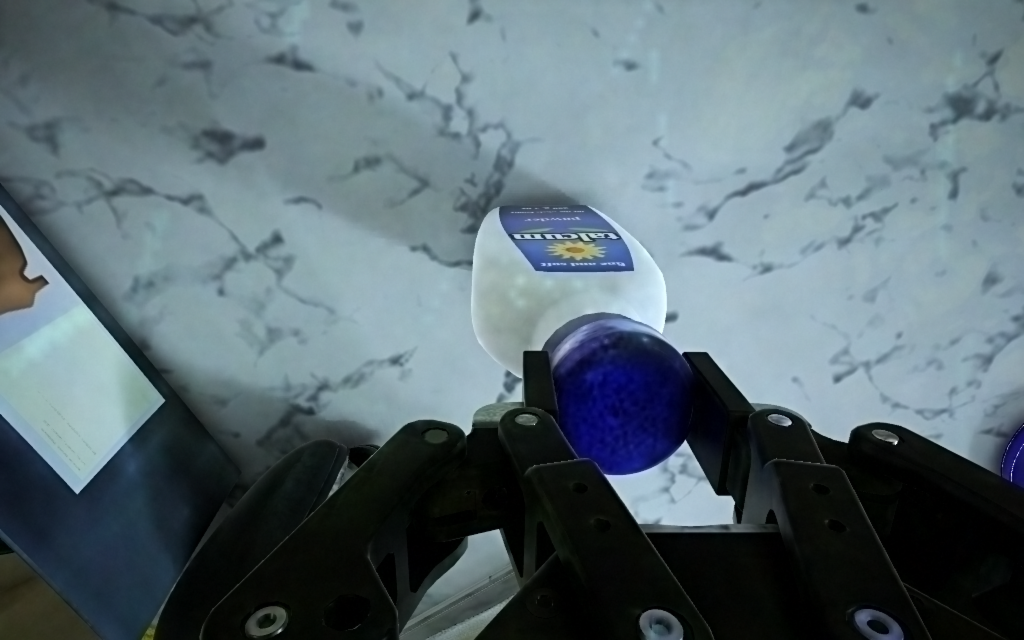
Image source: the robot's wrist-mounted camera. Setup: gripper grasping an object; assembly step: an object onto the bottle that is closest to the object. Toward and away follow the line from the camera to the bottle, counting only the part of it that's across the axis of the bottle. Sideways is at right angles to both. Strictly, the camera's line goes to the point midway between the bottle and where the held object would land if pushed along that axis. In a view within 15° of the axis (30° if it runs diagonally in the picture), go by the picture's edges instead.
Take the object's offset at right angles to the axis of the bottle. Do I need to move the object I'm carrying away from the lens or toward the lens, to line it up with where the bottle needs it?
I need to move it toward the lens.
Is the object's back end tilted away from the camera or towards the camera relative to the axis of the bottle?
Towards
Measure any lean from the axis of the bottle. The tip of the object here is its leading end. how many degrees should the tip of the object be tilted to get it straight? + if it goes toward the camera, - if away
+8°
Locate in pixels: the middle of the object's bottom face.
[612, 386]
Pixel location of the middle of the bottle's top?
[597, 370]
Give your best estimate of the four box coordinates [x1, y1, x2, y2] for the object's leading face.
[541, 318, 683, 450]
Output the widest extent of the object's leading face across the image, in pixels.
144
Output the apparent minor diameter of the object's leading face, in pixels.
130
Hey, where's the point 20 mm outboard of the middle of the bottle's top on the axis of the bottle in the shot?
[613, 405]
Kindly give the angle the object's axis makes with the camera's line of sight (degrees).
24
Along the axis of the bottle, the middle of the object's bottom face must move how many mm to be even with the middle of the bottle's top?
7.5 mm
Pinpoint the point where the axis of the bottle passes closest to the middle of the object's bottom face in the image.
[603, 382]
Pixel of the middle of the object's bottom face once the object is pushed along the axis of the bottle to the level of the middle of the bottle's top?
[606, 374]
